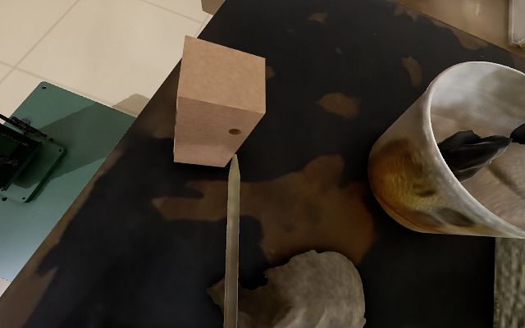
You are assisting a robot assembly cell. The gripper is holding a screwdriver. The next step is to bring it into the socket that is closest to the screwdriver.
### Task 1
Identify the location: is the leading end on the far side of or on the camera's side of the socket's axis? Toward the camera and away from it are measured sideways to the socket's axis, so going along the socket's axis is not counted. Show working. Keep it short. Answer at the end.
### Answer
Leading end at x=234, y=154, socket at x=235, y=131
Gap along the axis ≈ 11.8 mm
Pushed straight in, it lands at x=235, y=135
Its miss has a component of 3.6 px away from the camera
Scale that way ≈ 0.78 px/mm
Offset = 3.6 / 0.78 = 4.6 mm
Answer: far side
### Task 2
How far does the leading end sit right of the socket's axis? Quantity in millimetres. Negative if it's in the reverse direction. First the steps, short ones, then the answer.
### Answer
Leading end at x=234, y=154, socket at x=235, y=131
Gap along the axis ≈ 11.8 mm
Pushed straight in, it lands at x=235, y=135
Its miss has a component of 0.6 px right
Scale that way ≈ 1.79 px/mm
Offset = 0.6 / 1.79 = 0.3 mm
Answer: 0.3
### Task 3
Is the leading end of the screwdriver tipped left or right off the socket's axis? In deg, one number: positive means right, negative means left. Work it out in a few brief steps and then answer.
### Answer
Leading end at x=234, y=154
50 mm back along its center line: x=233, y=250
If it were straight, that would be at x=231, y=250
The difference has a component of 2.0 px right
At about 2.05 px/mm, that's 2.0 / 2.05 = 1.0 mm
Its back end leans asin(1.0 / 50) = 1° that way, so its leading end points left
Answer: -1
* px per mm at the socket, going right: 1.8
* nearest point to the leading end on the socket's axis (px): x=234, y=151
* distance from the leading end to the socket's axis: 4.6 mm
